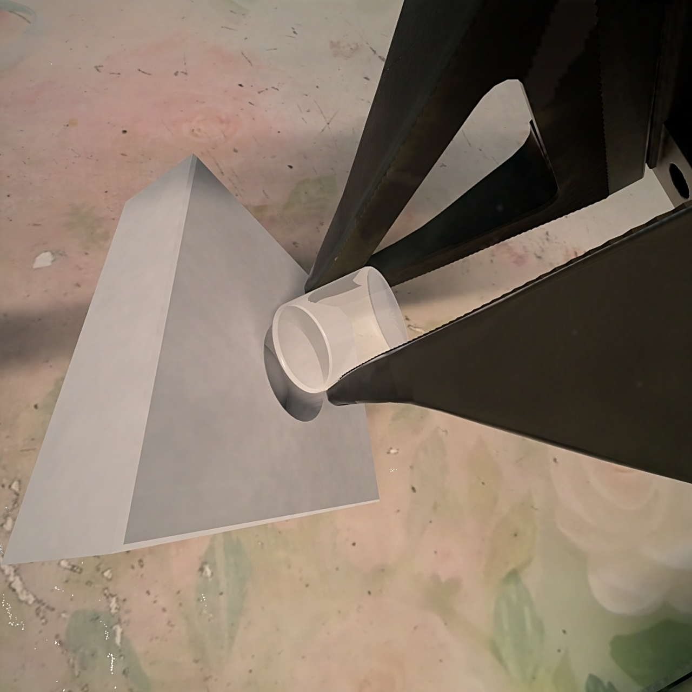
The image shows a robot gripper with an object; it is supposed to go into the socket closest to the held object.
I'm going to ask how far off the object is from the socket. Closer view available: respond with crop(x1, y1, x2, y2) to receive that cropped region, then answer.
crop(210, 190, 460, 440)
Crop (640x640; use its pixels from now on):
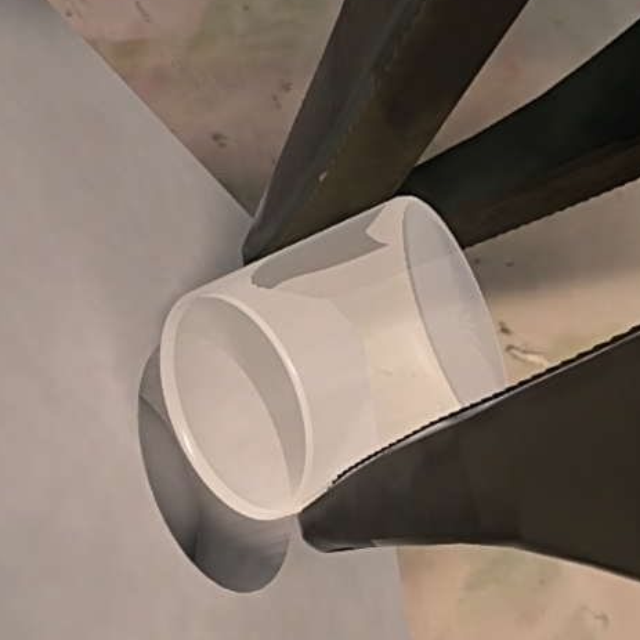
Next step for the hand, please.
Swing the object's rear end 5.2° to the far side, pivoting on its leading end. Move the object 0.51 cm toward the bottom of the picture. Then guide it straight in.
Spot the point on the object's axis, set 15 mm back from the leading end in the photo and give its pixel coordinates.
(365, 356)
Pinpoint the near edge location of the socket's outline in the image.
(151, 489)
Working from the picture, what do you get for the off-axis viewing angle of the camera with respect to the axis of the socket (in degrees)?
60.3
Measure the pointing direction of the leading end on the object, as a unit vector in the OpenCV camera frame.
[-0.86, 0.30, 0.42]
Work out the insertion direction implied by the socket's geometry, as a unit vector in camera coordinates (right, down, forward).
[-0.89, 0.30, 0.33]
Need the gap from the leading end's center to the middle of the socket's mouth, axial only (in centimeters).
0.37
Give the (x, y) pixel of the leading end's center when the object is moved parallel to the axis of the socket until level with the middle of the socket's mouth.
(213, 413)
